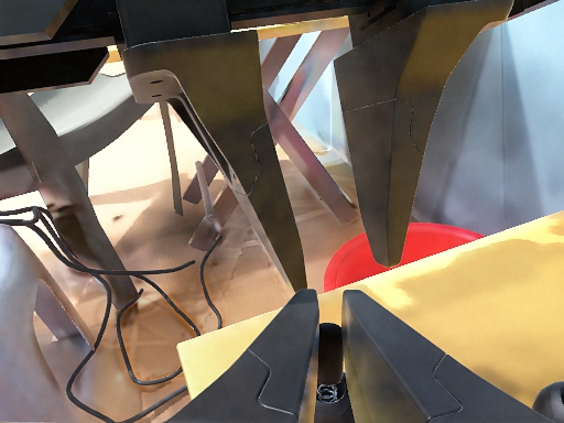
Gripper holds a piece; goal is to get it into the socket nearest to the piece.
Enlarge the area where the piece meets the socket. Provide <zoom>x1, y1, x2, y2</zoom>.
<zoom>260, 293, 390, 423</zoom>
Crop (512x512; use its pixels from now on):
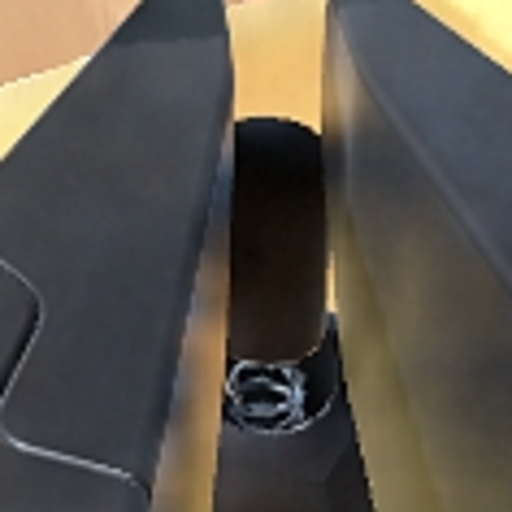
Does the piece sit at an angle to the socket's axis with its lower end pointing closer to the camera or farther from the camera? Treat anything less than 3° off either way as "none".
Closer
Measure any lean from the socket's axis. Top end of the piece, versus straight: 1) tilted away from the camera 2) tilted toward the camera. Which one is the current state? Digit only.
1
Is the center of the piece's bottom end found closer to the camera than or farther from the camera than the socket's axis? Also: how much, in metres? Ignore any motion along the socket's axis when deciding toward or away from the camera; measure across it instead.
0.000 m
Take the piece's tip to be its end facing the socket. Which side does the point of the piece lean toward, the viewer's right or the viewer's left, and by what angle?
The viewer's left, 3.5°
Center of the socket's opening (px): (264, 365)
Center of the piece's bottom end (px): (263, 332)
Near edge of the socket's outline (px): (267, 430)
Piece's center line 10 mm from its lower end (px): (268, 183)
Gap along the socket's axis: 0.003 m
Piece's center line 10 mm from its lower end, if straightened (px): (259, 221)
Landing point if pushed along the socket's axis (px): (264, 362)
